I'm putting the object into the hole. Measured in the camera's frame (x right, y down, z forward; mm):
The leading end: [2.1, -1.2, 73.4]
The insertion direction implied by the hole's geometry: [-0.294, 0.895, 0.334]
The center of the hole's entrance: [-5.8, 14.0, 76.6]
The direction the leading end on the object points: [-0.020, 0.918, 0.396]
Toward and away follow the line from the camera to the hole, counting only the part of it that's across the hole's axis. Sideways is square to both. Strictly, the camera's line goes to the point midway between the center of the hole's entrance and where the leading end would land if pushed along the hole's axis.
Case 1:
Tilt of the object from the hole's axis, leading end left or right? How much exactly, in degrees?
15 degrees right
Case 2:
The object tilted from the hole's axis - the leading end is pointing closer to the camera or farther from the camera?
farther
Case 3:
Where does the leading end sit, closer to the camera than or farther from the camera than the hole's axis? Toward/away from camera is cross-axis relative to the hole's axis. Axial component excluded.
farther
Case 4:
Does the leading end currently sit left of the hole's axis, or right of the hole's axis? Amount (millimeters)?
3 mm right
